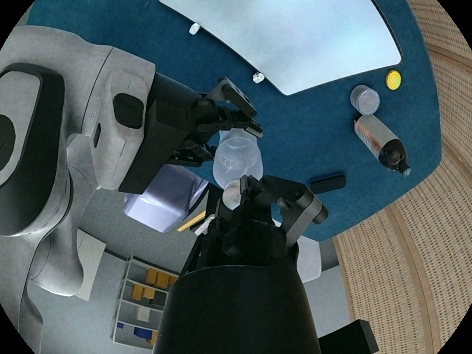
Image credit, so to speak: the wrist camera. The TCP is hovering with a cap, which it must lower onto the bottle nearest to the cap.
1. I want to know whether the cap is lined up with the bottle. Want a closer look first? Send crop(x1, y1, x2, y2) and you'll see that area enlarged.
crop(170, 130, 270, 230)
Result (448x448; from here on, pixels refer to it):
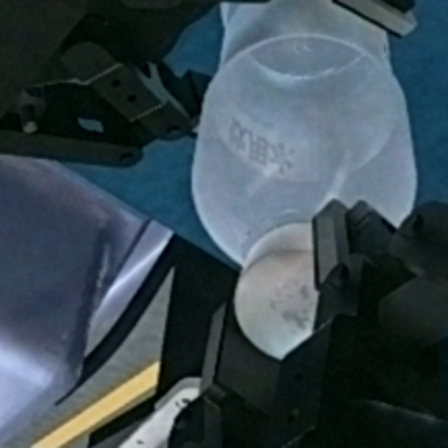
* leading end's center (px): (303, 279)
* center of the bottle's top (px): (303, 256)
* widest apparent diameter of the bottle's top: 122 px
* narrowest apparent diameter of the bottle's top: 84 px
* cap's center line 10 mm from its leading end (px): (300, 298)
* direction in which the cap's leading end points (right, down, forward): [0.08, -0.36, 0.93]
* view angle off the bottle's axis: 47°
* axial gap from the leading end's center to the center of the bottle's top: 8 mm
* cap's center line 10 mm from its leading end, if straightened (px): (303, 311)
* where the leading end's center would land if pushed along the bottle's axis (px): (304, 256)
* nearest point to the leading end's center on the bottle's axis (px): (303, 279)
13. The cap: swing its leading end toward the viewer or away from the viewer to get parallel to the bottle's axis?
toward
